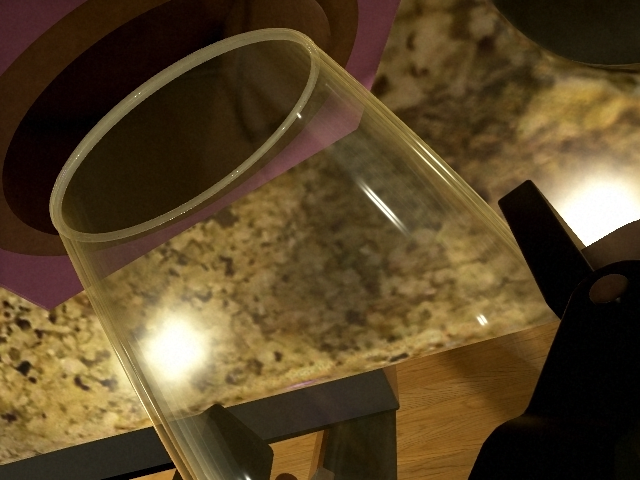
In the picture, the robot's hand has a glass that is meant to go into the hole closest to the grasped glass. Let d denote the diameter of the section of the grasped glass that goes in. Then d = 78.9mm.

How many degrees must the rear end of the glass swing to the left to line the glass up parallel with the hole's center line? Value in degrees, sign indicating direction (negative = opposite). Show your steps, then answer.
Leading end at (195, 143)
50 mm back along its center line: (330, 322)
If it were straight, that would be at (322, 327)
The difference has a component of 9.0 px to the right
At about 4.75 px/mm, that's 9.0 / 4.75 = 1.9 mm
Its rear end leans asin(1.9 / 50) = 2° that way, so its leading end points to the left
So: 2

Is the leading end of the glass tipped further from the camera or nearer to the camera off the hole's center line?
Nearer

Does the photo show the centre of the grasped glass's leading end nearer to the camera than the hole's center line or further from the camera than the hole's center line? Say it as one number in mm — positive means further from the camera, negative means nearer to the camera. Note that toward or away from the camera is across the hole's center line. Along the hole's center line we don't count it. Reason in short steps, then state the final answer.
Leading end at (195, 143), hole at (187, 130)
Gap along the axis ≈ 3.9 mm
Pushed straight in, it lands at (186, 130)
Its miss has a component of 1.0 px nearer to the camera
Scale that way ≈ 2.16 px/mm
Offset = 1.0 / 2.16 = 0.5 mm
So: -0.5

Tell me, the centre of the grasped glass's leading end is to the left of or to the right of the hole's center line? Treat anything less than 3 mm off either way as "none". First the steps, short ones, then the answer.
Leading end at (195, 143), hole at (187, 130)
Gap along the axis ≈ 3.9 mm
Pushed straight in, it lands at (186, 130)
Its miss has a component of 1.3 px to the left
Scale that way ≈ 4.43 px/mm
Offset = 1.3 / 4.43 = 0.3 mm
So: none
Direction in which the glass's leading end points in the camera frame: [-0.61, -0.79, 0.11]
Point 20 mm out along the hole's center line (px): (235, 199)
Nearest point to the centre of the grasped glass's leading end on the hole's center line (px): (196, 143)
